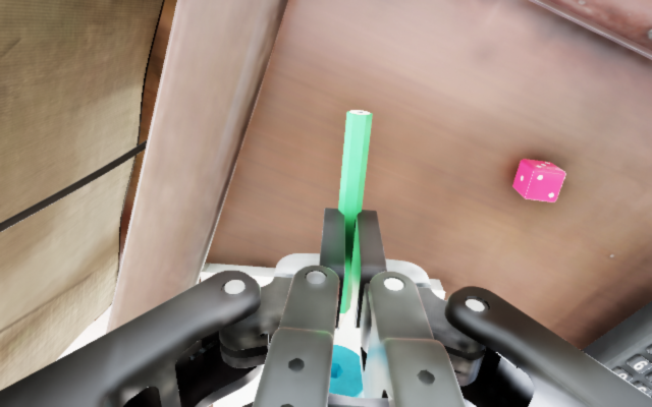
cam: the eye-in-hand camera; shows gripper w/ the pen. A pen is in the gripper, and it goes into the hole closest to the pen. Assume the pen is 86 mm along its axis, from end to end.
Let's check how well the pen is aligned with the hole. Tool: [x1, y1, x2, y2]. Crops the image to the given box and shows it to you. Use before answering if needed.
[280, 297, 390, 407]
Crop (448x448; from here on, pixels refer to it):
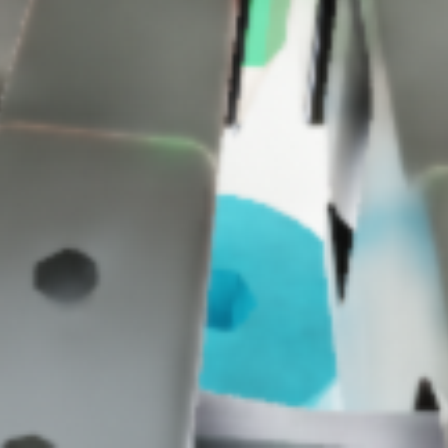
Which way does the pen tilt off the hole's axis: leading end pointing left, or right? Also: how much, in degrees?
0°
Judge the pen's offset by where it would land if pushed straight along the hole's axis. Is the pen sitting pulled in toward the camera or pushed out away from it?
Pulled in toward the camera, 1.7 mm.
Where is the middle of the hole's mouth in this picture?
(214, 298)
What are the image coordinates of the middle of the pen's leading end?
(233, 137)
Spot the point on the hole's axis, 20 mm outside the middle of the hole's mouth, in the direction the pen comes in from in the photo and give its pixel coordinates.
(230, 150)
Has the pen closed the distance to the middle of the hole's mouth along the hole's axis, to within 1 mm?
no
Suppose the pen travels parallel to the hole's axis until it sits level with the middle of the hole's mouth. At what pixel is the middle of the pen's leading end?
(214, 311)
